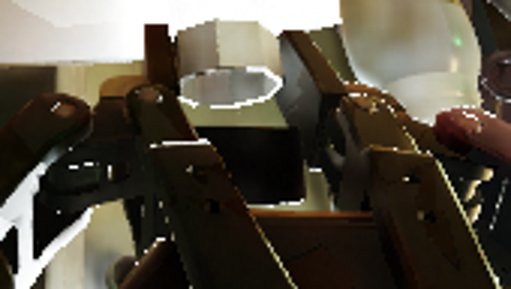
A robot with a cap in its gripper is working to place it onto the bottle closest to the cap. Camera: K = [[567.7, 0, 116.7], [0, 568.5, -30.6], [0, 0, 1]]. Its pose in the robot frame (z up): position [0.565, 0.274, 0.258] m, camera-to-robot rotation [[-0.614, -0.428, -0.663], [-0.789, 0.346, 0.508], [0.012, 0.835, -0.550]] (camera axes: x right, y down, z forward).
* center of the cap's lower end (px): [231, 125]
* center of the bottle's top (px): [227, 88]
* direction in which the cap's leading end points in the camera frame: [0.01, -0.96, 0.26]
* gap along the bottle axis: 10 mm
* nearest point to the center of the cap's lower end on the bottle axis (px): [232, 125]
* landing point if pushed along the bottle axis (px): [226, 88]
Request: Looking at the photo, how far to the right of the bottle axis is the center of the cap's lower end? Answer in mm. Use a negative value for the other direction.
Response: 0
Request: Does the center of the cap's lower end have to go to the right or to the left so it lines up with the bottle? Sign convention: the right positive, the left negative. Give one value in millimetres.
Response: 0
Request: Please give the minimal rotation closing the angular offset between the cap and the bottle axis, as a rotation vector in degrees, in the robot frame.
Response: [12, 13, 0]
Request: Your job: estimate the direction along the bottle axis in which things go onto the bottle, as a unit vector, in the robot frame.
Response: [0.00, 0.00, -1.00]
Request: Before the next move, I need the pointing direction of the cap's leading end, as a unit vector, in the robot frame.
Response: [0.23, -0.21, -0.95]
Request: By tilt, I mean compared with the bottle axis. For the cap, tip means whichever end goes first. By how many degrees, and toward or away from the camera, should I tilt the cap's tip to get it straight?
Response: 17 degrees, away from the camera.
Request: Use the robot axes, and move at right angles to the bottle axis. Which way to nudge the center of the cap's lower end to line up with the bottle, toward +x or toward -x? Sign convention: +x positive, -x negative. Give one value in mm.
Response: 0
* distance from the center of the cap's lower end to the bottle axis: 0 mm
